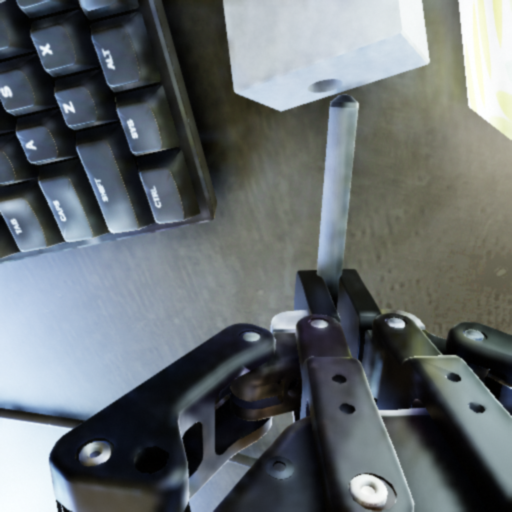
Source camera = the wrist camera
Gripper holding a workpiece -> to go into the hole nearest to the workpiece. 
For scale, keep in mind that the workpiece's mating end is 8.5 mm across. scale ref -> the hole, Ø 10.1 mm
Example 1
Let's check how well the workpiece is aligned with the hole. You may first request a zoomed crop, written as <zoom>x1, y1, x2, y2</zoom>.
<zoom>280, 50, 400, 170</zoom>
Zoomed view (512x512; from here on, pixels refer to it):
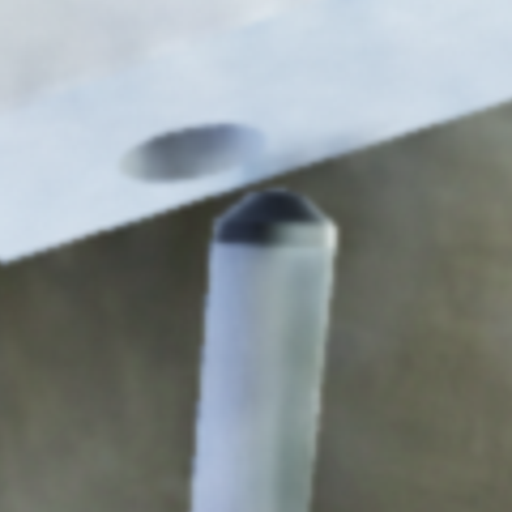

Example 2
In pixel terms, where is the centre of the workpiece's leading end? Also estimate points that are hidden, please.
[277, 188]

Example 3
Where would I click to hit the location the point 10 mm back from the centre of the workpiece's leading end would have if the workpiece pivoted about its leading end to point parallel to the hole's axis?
[295, 329]

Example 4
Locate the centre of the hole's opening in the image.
[192, 154]

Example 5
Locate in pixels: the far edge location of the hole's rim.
[197, 178]

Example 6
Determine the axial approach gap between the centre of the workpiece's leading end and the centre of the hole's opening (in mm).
1.4

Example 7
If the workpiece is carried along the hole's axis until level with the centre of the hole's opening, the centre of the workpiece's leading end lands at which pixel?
[275, 167]

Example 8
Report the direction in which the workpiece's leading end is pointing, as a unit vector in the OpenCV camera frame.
[0.03, -0.94, -0.34]

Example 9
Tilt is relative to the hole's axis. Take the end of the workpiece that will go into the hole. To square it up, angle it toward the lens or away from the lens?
Away from the lens

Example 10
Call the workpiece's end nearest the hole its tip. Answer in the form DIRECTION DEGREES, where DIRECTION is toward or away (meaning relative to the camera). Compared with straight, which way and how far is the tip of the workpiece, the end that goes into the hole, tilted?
toward 19

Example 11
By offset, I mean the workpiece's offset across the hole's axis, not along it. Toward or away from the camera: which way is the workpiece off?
Away from the camera

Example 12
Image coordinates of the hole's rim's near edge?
[187, 127]

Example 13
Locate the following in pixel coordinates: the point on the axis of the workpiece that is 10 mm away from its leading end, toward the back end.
[264, 335]
